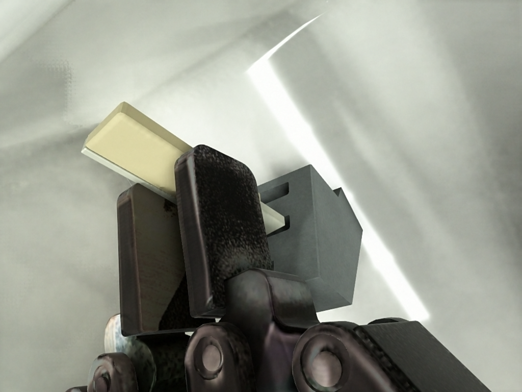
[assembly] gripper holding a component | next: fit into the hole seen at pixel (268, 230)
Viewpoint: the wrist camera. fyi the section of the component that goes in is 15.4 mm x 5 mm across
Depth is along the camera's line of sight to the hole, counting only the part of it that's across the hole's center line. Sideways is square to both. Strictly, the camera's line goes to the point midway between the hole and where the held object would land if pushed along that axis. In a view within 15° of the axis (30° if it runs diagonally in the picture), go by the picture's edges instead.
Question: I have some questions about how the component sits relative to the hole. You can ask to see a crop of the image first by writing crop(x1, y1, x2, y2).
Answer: crop(100, 90, 350, 340)
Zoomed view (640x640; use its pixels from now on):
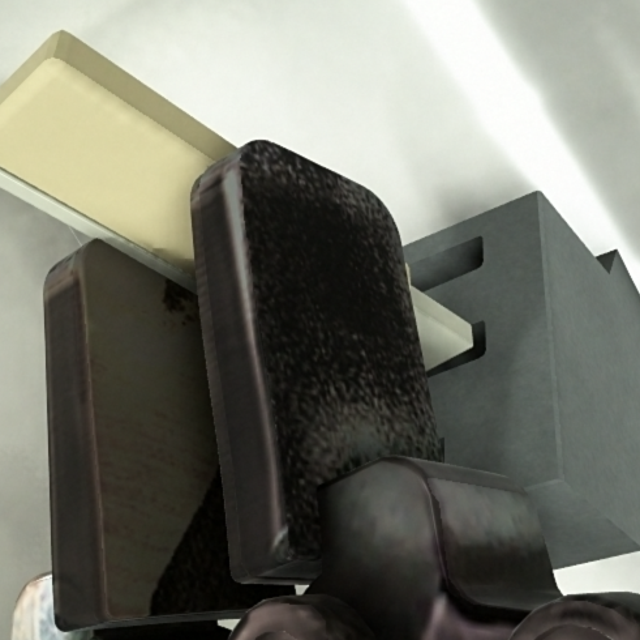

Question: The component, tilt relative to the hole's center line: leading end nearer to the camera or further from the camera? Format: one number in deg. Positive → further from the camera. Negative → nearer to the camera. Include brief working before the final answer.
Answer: If it were straight, the component would be seen about 46° from end-on
It's seen about 50° from end-on
Its back end leans 50 - 46 = 4° further from the camera, so its leading end points nearer to the camera
Final answer: -4

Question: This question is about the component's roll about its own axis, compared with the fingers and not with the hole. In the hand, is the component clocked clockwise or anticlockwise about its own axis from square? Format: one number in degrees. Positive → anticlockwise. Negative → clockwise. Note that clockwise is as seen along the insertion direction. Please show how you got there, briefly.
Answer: Across its leading end, its midline runs from (396, 377) to (473, 335)
Square in the fingers, that would run from (396, 374) to (473, 338)
So it's rolled about 3° anticlockwise
Final answer: +3

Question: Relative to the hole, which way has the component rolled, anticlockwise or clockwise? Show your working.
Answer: Across its leading end, its midline runs from (396, 377) to (473, 335)
Matched to the hole, that would run from (396, 374) to (473, 338)
So it's rolled about 3° anticlockwise
Final answer: anticlockwise

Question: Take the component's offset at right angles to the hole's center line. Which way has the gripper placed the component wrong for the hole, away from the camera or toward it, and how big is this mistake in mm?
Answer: Toward the camera, 8.3 mm.

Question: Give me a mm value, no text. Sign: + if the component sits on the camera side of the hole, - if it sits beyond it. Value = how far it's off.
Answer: 8.3

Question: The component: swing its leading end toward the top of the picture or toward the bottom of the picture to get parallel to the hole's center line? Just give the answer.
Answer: down

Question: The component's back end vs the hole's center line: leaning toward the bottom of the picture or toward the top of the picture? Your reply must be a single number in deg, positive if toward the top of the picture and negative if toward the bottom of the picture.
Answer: -7

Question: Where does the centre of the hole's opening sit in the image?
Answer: (430, 358)

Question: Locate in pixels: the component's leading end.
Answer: (434, 356)

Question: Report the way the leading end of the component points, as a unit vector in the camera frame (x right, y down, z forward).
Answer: [0.67, 0.45, 0.59]

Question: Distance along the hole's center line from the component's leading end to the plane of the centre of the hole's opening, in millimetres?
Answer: 7.8 mm

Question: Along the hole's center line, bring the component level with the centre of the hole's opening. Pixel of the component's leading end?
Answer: (468, 387)

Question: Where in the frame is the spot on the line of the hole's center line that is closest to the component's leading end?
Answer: (396, 329)

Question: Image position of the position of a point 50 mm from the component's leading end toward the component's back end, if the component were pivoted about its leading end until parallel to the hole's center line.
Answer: (117, 80)
